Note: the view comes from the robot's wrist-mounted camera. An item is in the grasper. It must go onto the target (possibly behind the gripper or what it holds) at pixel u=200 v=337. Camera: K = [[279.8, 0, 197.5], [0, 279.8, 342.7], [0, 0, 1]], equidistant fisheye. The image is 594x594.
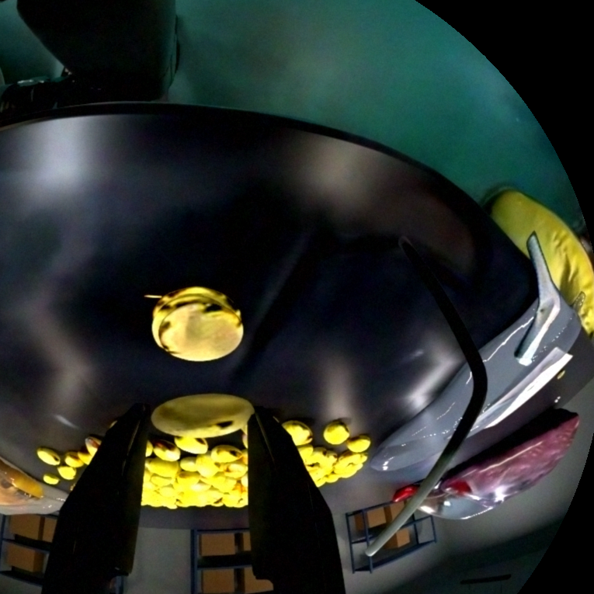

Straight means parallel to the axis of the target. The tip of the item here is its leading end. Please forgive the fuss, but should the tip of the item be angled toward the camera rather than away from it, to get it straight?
No

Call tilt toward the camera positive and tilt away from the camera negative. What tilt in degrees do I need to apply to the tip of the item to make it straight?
-4°

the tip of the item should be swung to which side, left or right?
right

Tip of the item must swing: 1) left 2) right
2
